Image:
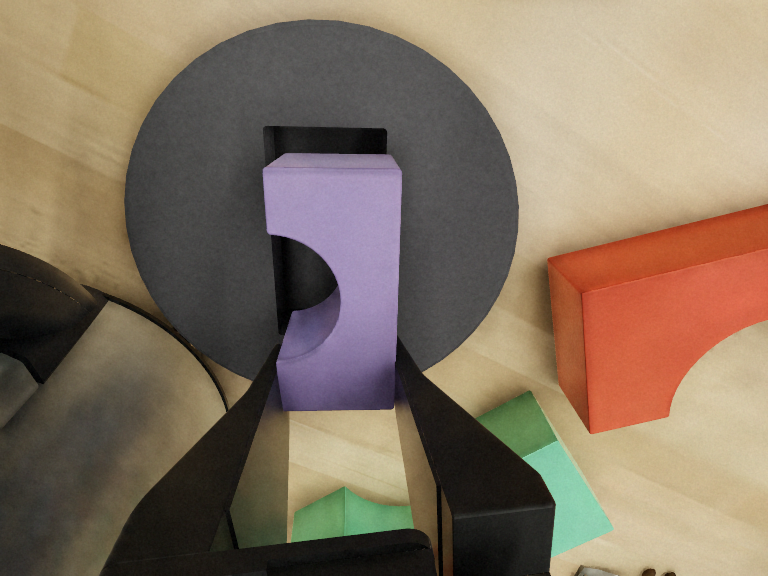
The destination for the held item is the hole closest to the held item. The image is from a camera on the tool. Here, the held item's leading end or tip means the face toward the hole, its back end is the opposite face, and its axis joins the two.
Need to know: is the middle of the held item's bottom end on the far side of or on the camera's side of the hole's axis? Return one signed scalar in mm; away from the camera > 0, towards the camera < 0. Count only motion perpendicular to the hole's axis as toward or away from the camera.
+5

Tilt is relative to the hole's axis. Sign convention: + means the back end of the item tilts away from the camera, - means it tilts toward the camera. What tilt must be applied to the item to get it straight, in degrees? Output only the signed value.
+4

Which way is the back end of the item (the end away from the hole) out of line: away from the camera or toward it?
Toward it

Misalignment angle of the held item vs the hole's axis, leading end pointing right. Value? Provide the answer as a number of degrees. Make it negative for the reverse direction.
+1

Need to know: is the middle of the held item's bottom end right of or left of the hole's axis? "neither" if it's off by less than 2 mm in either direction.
right

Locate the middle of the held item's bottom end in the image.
(339,261)

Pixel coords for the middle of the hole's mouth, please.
(328,241)

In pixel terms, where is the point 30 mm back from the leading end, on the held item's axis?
(336,292)

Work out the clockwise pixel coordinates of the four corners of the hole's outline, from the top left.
(262,125), (387,128), (380,334), (278,335)

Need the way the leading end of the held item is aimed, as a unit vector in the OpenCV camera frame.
[-0.05, -0.36, 0.93]

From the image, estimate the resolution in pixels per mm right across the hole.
2.8

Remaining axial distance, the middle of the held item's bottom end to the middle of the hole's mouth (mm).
6 mm

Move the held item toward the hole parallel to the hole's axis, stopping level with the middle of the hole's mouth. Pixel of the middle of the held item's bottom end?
(340,254)

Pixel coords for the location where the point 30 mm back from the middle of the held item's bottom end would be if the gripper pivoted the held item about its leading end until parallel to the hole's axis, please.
(337,299)

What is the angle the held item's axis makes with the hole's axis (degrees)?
4°
